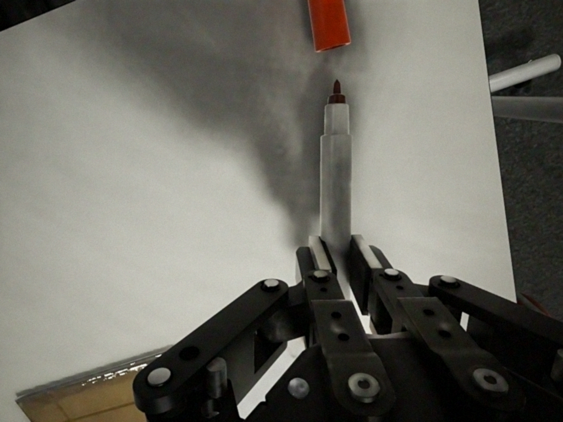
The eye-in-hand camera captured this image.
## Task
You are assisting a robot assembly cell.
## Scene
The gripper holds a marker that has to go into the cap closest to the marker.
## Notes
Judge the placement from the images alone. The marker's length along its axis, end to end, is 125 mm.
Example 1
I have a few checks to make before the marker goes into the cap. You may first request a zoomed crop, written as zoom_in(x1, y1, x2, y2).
zoom_in(240, 10, 390, 160)
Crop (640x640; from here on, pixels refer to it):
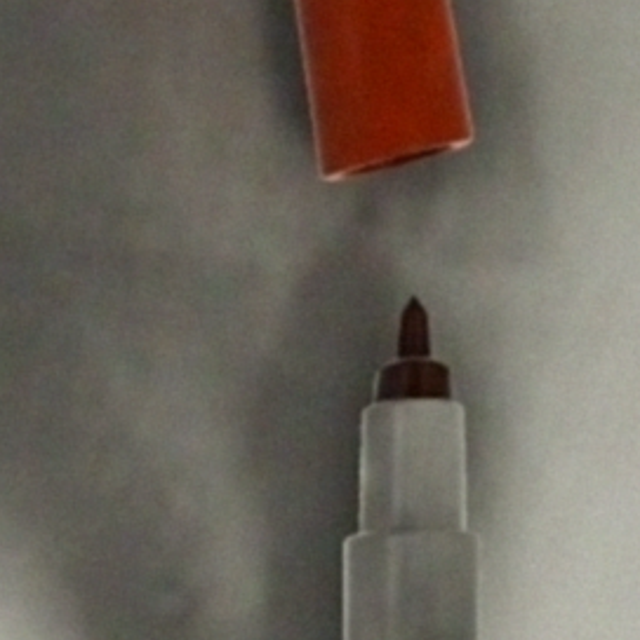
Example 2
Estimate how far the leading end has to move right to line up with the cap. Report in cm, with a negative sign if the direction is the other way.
0.05
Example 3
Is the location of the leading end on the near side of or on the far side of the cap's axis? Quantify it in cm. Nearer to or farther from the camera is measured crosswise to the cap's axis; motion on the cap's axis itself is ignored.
Unclear from this view: somewhere between 0.50 cm to the near side and 0.90 cm to the far side. I'd look again from closer, or from another side.
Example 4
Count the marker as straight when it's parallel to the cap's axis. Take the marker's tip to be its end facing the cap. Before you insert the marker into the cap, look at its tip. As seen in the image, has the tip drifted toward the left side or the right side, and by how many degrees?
The right side, 10 degrees
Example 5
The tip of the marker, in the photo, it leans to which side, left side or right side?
right
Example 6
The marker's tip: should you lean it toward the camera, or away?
toward
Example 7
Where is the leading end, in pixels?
(414, 294)
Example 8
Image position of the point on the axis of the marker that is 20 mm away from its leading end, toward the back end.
(412, 481)
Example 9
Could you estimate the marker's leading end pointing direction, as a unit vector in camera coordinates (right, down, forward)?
[-0.01, -0.99, -0.11]
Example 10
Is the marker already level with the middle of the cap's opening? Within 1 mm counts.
no
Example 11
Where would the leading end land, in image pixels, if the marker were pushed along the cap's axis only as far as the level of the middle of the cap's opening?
(392, 160)
